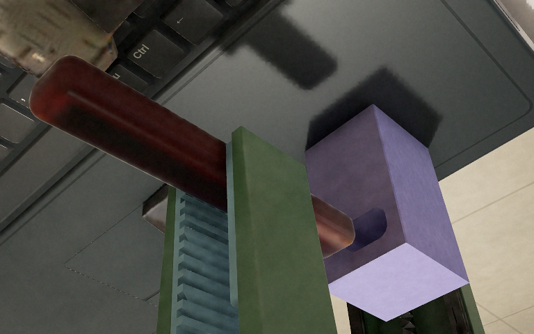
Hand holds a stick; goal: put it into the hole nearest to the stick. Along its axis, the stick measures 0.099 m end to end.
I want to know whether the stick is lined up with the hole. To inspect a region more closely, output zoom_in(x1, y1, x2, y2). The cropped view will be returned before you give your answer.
zoom_in(280, 194, 420, 334)
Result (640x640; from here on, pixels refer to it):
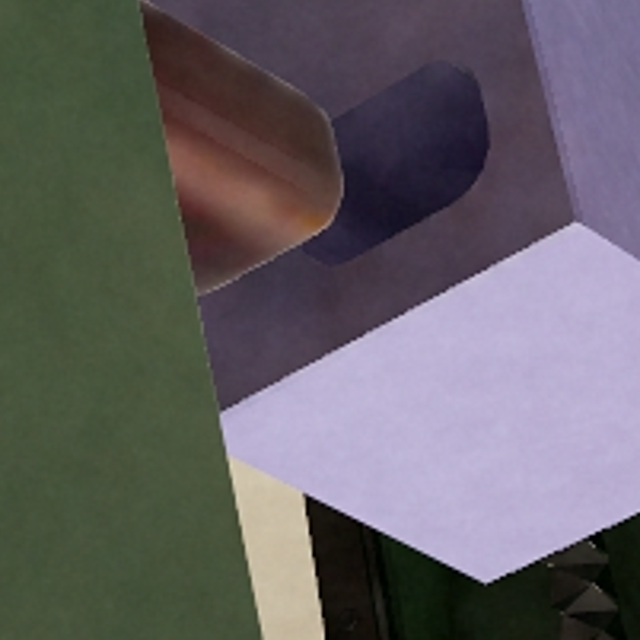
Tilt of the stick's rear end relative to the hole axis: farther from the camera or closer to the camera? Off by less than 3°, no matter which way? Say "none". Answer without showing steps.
none
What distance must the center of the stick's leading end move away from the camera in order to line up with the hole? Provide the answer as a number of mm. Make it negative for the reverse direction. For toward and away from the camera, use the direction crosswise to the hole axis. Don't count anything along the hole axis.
4
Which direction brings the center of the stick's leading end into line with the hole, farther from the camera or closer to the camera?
farther
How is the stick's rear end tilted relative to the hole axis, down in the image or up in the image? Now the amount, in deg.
down, 1.0°
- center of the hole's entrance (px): (387, 162)
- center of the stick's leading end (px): (270, 212)
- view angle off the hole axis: 46.1°
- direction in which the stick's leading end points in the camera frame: [0.71, 0.42, 0.57]
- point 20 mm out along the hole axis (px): (198, 46)
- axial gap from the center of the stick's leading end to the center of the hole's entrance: 10 mm
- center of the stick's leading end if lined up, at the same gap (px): (291, 103)
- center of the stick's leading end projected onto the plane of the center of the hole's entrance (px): (368, 269)
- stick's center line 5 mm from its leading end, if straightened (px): (221, 184)
